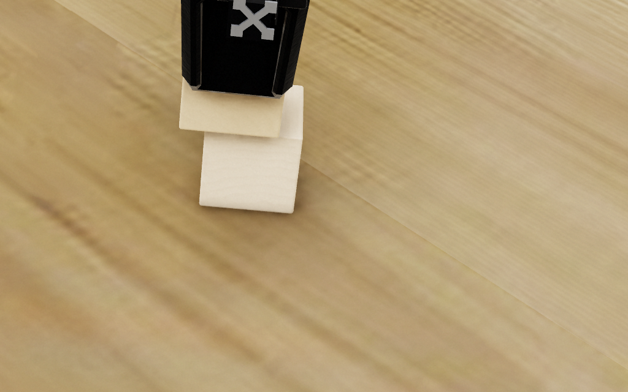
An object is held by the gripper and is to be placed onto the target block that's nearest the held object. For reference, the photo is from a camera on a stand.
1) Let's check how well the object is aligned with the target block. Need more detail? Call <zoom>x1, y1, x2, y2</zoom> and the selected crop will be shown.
<zoom>60, 0, 360, 300</zoom>
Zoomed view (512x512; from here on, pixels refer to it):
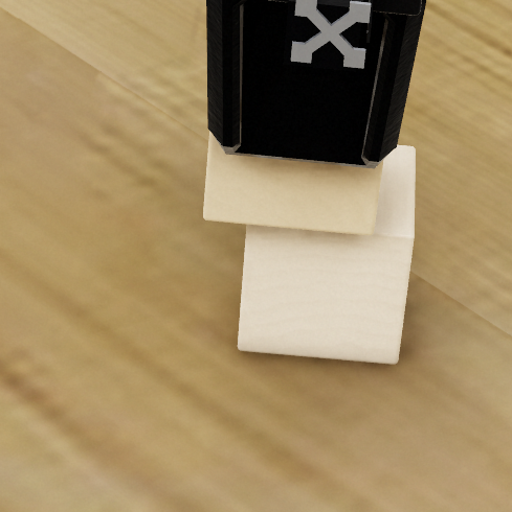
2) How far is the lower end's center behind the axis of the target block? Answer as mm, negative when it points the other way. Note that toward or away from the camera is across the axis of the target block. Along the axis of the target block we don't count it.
-6.2
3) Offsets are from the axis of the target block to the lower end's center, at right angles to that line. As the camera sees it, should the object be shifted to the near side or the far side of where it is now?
the far side
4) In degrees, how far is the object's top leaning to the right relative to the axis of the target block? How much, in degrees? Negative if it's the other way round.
1
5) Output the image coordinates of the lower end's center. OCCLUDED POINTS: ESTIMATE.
[291, 181]
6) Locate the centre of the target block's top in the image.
[334, 181]
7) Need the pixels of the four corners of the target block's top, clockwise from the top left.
[256, 129], [416, 144], [415, 236], [246, 220]
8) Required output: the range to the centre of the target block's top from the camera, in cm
39.6 cm
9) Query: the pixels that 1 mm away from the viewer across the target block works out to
3.2
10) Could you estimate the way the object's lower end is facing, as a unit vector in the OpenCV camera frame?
[-0.13, 0.78, 0.61]
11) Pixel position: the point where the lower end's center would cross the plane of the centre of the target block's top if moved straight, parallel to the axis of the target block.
[289, 197]
